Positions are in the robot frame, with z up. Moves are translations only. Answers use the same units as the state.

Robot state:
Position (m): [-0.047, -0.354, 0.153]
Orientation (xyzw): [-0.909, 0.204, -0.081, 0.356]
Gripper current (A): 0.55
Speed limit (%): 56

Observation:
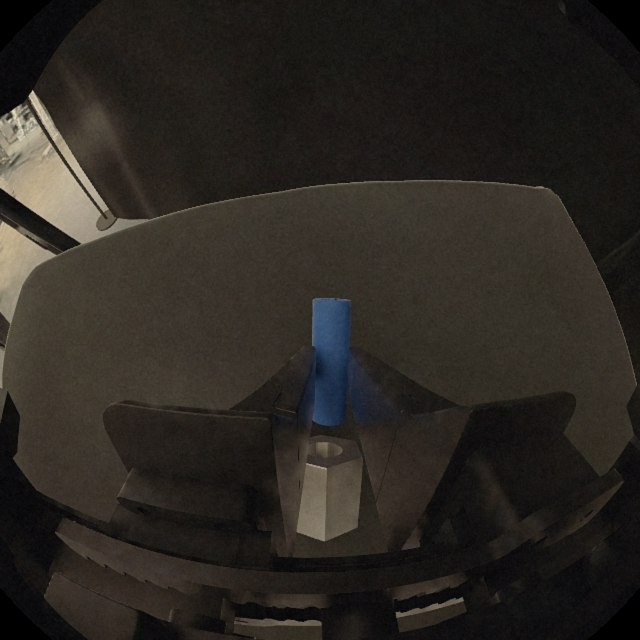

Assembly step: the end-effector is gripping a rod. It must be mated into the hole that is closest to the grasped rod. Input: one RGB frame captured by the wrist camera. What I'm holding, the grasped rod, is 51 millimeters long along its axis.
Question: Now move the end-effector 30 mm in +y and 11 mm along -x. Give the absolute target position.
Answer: [-0.058, -0.324, 0.153]
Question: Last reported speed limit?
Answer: 56%
